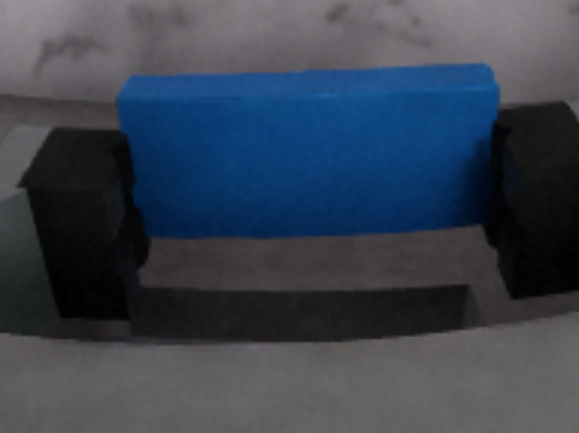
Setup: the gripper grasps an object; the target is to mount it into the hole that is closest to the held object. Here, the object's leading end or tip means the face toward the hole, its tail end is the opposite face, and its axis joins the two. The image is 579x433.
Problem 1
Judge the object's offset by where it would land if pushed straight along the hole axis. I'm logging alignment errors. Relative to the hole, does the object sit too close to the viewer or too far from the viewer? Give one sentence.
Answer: It sits too far from the viewer.

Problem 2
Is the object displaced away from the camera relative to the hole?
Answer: Yes

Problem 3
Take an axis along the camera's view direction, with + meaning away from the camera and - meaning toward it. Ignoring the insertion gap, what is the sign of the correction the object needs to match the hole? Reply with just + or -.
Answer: -

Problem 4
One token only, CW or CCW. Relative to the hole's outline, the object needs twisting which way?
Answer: CCW

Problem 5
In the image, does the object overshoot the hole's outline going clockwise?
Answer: Yes.

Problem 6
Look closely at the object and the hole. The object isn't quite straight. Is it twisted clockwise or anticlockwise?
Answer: clockwise

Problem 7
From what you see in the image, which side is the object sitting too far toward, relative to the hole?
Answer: The right

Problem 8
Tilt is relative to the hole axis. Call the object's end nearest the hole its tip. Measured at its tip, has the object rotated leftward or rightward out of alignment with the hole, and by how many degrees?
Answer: Rightward, 3.8°

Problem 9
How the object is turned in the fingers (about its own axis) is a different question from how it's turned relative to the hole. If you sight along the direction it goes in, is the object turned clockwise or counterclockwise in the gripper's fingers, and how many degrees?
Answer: Clockwise, 1.5 degrees
